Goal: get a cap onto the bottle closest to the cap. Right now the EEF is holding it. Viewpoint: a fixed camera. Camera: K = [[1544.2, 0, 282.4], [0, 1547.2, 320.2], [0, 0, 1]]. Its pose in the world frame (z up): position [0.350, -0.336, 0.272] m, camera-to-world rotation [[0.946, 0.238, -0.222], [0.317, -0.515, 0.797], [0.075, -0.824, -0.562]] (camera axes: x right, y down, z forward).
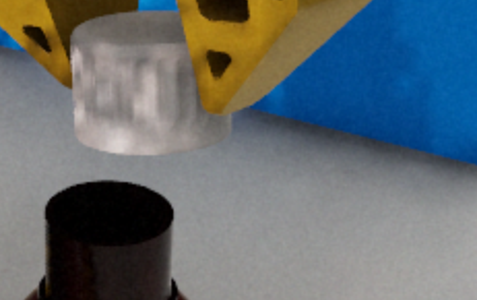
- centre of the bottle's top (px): [109, 212]
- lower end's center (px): [153, 130]
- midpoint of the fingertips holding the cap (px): [164, 98]
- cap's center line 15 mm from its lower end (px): [150, 53]
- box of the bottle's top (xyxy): [44, 180, 173, 246]
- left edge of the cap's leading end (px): [75, 133]
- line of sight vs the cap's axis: 73°
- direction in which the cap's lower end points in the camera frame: [0.01, 0.91, 0.41]
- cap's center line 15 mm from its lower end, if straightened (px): [156, 58]
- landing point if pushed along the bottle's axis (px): [150, 221]
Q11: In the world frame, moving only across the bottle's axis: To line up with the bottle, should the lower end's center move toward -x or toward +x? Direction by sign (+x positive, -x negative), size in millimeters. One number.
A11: -9
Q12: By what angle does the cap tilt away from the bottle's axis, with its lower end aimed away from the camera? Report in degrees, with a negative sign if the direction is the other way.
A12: -10
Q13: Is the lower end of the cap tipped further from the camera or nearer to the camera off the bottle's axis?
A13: nearer
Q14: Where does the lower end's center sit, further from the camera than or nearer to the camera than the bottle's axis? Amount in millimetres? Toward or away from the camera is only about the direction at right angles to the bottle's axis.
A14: 3 mm nearer
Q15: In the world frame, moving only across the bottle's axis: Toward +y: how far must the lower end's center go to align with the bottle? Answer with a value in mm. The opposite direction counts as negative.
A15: 0
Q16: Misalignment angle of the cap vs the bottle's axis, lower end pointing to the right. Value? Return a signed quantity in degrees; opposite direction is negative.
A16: 4
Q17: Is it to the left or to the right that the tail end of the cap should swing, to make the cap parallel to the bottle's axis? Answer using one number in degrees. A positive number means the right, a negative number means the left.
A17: 4
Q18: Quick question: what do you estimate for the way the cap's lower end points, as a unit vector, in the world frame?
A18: [0.13, -0.14, -0.98]
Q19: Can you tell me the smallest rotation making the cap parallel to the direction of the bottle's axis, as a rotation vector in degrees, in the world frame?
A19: [8, 8, 0]
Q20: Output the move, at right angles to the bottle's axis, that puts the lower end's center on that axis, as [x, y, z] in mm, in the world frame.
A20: [-8.7, -0.3, 0.0]
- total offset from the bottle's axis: 9 mm
